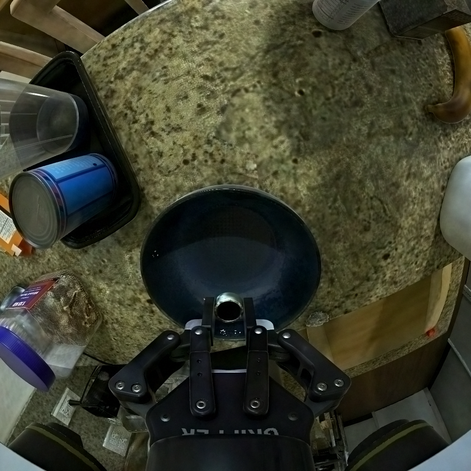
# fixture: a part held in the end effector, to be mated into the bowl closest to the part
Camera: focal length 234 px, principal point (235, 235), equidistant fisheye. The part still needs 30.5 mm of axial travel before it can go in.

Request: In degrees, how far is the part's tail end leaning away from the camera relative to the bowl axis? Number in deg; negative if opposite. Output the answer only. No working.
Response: -9
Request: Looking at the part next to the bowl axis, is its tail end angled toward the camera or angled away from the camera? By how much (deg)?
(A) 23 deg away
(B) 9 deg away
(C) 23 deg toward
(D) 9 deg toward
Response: D
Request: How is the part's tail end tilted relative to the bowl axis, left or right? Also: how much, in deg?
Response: 3 deg right
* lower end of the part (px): (228, 304)
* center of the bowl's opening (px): (228, 282)
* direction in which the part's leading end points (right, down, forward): [-0.02, -0.28, 0.96]
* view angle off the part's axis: 33 deg
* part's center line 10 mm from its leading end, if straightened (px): (228, 312)
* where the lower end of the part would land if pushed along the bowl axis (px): (230, 282)
